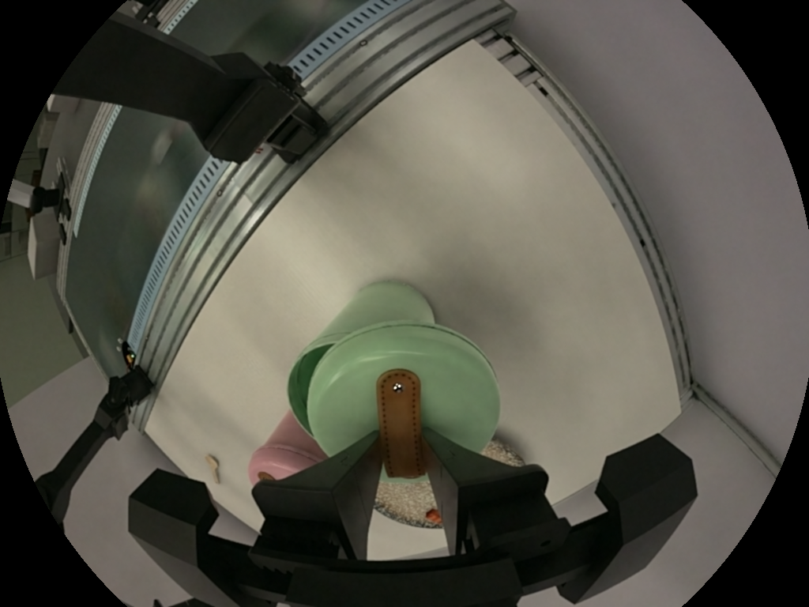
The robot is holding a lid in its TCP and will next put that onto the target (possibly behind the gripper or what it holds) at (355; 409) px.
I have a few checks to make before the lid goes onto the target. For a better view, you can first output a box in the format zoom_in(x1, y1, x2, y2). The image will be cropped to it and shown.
zoom_in(230, 180, 610, 560)
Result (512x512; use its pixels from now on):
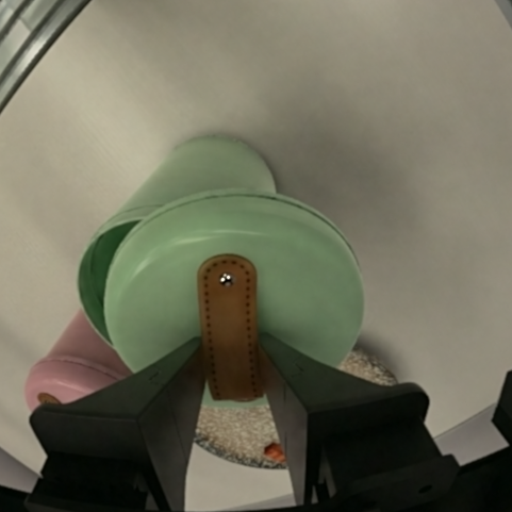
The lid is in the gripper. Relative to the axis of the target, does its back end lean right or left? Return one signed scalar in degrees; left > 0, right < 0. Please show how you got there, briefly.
Leading end at [234, 305]
30 mm back along its center line: [237, 355]
If it were straight, that would be at [227, 353]
The difference has a component of 10.6 px right
At about 2.64 px/mm, that's 10.6 / 2.64 = 4.0 mm
Its back end leans asin(4.0 / 30) = 8° that way, so its leading end points left
Final answer: -8
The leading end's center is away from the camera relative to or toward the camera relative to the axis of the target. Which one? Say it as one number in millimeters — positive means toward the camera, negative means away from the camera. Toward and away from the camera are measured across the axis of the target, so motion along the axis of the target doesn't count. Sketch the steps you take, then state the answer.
Leading end at [234, 305], target at [169, 308]
Gap along the axis ≈ 13.8 mm
Pushed straight on, it lands at [237, 287]
Its miss has a component of 39.0 px toward the camera
Scale that way ≈ 1.58 px/mm
Offset = 39.0 / 1.58 = 24.7 mm
Final answer: 24.7
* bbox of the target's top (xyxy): [75, 216, 272, 376]
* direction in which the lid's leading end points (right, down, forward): [-0.03, -0.33, 0.94]
